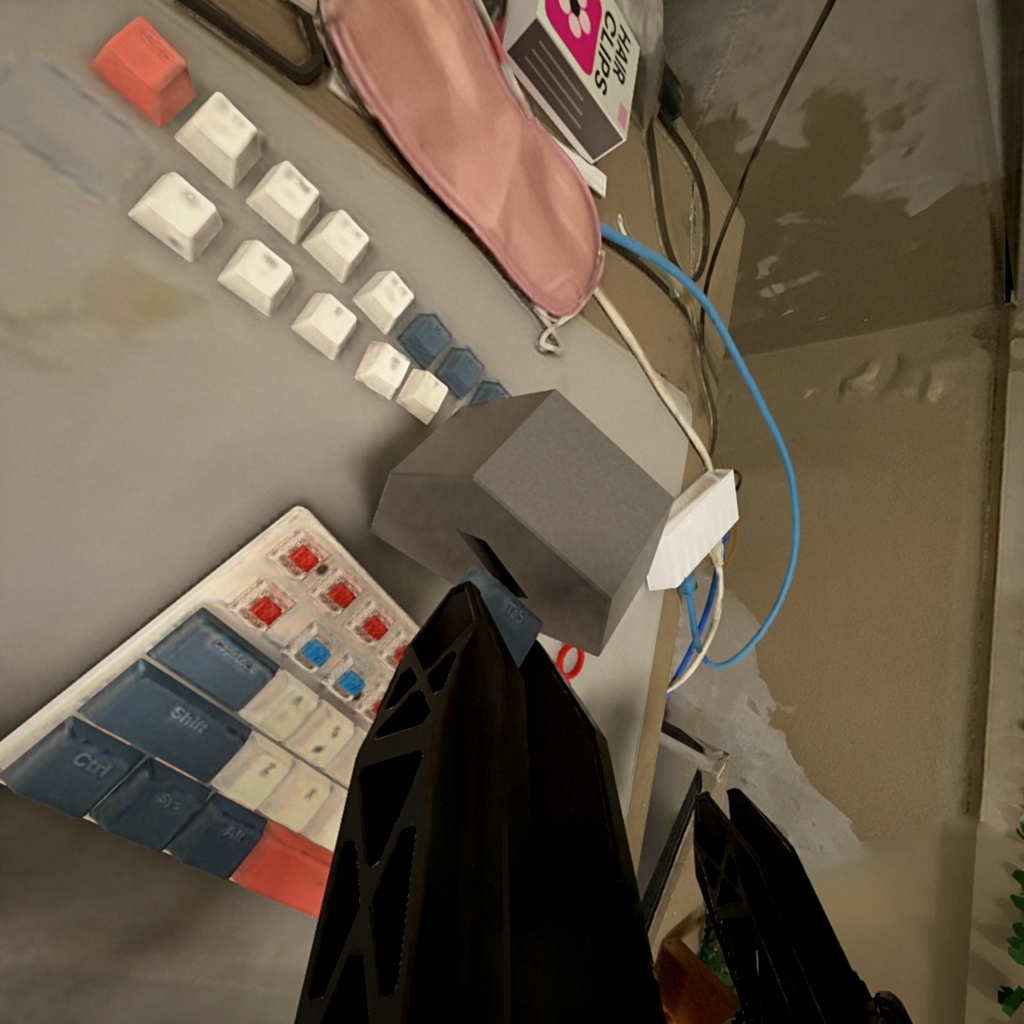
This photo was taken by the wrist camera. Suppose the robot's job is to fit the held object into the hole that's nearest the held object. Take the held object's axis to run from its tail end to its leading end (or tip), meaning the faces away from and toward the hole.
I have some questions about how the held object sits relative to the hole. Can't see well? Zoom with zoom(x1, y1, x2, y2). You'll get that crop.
zoom(420, 490, 640, 710)
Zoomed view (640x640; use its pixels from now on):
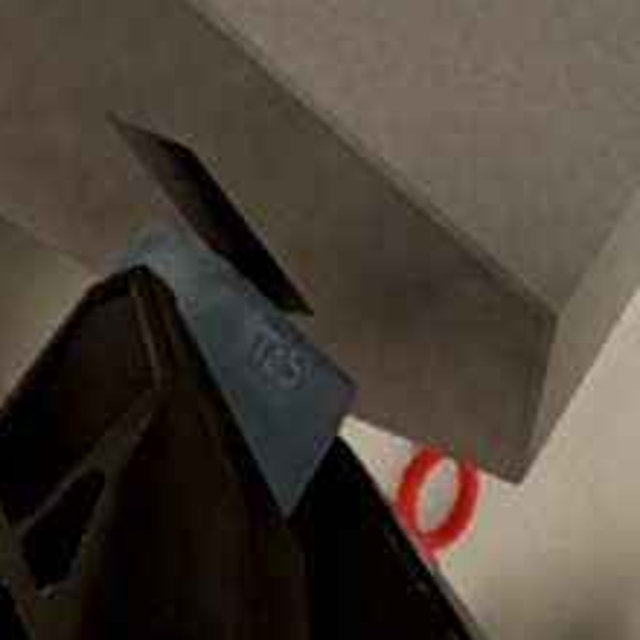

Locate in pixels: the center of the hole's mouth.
(218, 225)

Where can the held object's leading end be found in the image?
(272, 308)

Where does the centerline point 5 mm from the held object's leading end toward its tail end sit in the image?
(242, 354)

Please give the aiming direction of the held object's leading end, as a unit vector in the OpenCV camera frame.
[0.55, -0.77, 0.32]

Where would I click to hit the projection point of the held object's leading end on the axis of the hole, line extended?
(190, 260)

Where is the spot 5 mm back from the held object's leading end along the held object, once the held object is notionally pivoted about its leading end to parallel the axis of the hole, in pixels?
(240, 351)

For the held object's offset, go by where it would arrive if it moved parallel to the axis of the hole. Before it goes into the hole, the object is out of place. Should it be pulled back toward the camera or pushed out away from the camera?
Pushed out

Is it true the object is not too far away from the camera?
Yes

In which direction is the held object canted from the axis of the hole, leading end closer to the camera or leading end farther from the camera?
closer

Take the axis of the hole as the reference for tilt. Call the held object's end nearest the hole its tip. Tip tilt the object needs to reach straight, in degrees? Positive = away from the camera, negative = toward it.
+7°

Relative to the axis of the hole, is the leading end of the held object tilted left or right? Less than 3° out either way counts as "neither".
left

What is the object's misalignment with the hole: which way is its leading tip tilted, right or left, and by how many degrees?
Left, 4 degrees
